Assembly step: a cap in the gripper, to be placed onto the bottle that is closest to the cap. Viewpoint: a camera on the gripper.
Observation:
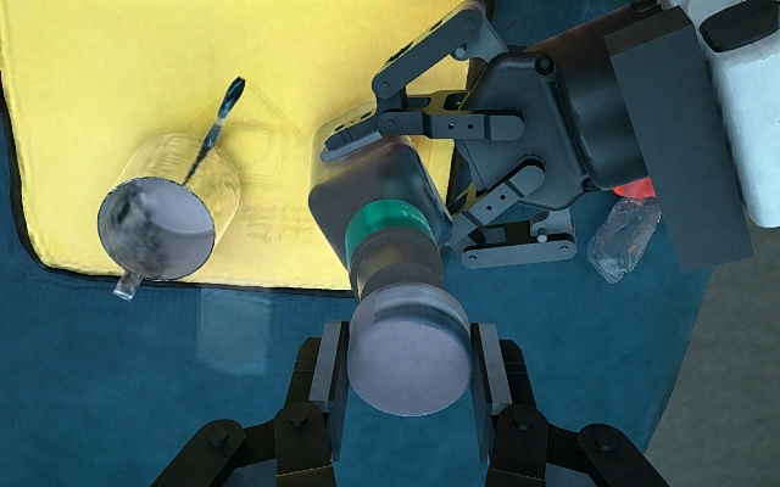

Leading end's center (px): (409, 330)
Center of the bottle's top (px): (403, 301)
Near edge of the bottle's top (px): (395, 263)
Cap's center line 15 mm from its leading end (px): (409, 360)
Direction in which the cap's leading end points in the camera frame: [0.03, -0.49, 0.87]

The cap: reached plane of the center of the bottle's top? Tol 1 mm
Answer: No
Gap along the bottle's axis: 20.5 mm
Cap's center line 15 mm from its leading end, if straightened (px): (415, 357)
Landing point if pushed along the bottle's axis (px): (402, 300)

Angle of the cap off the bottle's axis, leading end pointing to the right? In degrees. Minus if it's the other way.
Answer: 8

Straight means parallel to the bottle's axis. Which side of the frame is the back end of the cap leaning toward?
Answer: Left

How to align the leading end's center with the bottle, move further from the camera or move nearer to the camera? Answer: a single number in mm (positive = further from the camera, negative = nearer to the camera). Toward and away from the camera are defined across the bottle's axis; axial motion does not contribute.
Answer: 0.7

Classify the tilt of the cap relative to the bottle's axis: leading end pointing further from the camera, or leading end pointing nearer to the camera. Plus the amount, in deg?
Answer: Nearer, 3°

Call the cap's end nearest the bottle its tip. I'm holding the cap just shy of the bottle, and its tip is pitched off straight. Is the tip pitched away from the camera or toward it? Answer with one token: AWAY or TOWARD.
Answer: TOWARD
